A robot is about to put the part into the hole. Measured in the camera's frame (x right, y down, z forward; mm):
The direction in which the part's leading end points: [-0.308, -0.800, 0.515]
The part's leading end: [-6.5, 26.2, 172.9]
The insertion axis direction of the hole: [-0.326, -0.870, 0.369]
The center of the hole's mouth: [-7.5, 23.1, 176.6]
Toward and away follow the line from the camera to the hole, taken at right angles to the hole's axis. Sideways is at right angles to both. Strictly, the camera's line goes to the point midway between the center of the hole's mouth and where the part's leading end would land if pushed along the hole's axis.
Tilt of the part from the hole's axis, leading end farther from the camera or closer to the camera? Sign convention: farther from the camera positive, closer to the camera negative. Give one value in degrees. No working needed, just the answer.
9
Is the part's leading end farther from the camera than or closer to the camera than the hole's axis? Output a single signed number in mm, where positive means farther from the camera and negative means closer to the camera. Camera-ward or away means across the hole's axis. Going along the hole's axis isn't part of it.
-2.2
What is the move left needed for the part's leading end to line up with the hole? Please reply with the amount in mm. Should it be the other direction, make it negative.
-0.4
